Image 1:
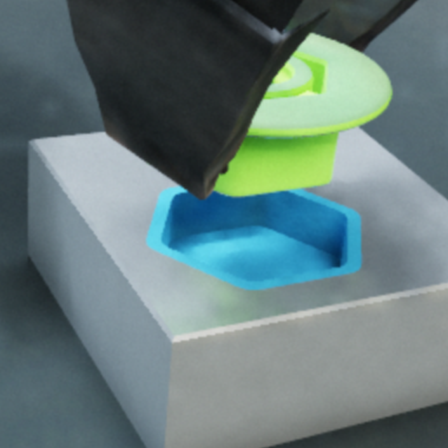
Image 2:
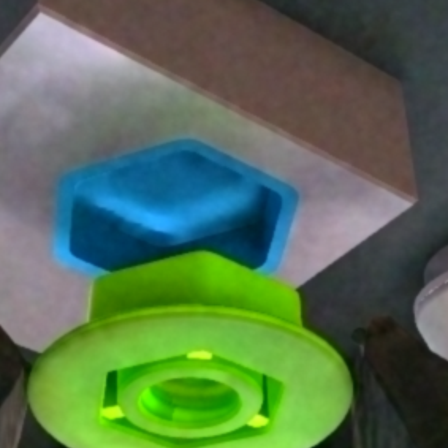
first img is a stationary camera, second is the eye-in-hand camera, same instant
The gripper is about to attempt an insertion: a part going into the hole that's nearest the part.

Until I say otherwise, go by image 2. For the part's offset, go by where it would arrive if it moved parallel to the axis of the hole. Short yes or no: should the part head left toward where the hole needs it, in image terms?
Yes

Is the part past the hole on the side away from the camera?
Yes
